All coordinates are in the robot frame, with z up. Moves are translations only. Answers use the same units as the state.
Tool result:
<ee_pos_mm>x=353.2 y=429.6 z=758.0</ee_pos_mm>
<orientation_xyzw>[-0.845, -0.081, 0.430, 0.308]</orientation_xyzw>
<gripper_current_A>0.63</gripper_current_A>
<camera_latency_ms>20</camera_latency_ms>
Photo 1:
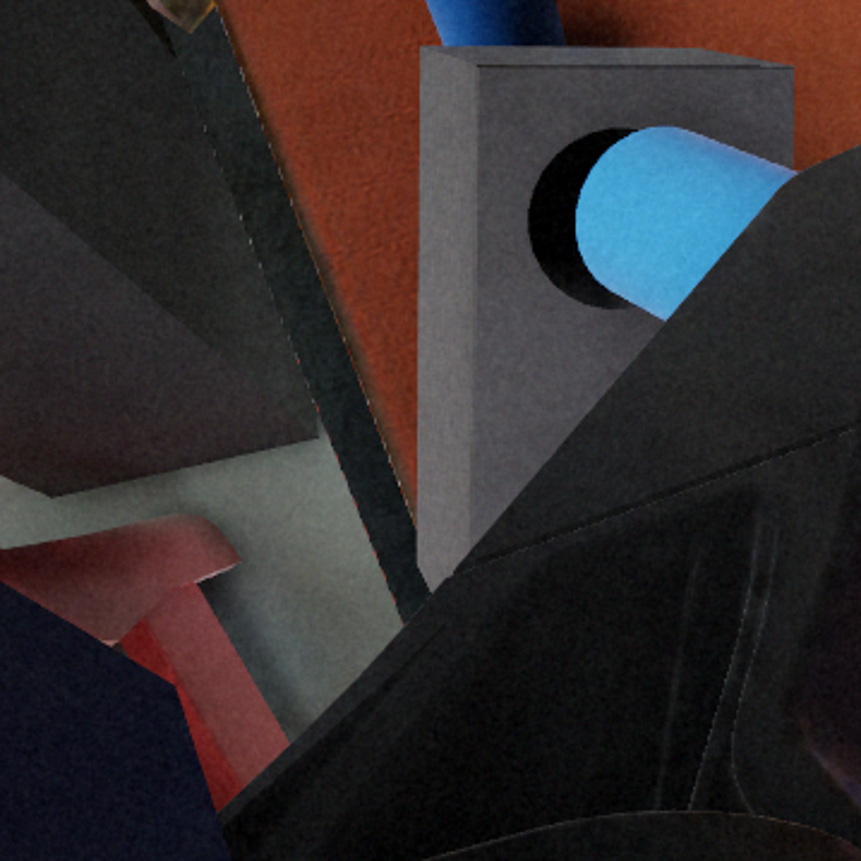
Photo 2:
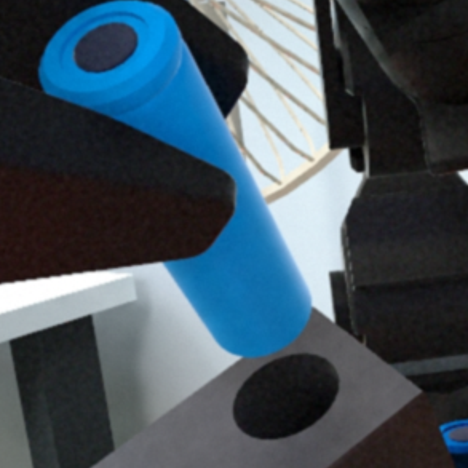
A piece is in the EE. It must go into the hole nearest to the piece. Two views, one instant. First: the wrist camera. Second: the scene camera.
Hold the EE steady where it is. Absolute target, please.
x=353.2 y=429.6 z=758.0

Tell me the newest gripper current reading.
0.63 A
